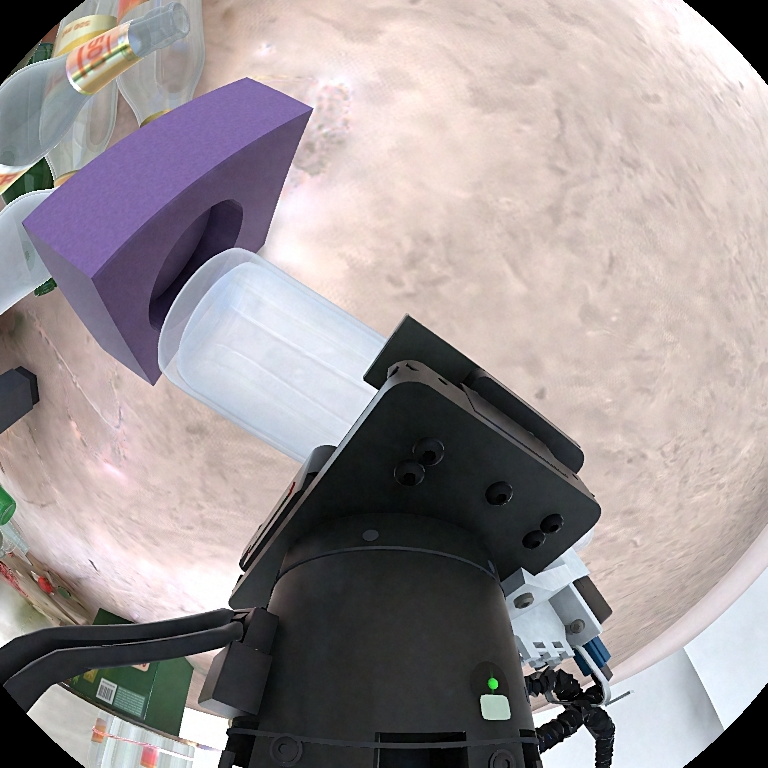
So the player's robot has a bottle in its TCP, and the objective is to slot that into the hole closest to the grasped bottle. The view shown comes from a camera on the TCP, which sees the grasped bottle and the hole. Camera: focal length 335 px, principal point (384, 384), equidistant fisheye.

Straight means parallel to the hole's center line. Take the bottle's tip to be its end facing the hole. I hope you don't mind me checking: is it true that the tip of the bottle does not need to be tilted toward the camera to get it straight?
No

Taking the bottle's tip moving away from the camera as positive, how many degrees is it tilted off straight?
4.0°

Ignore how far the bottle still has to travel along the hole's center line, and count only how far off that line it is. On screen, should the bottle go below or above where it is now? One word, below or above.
above

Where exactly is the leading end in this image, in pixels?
(200, 309)

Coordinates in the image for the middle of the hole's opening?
(198, 267)

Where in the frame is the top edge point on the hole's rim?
(242, 206)

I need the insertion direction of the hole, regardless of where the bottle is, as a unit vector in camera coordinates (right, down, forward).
[-0.81, -0.52, -0.28]

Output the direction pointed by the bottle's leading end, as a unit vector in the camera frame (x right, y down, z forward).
[-0.82, -0.53, -0.21]

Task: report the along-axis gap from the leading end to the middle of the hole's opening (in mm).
13.8 mm

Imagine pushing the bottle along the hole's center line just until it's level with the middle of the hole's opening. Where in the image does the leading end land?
(178, 295)
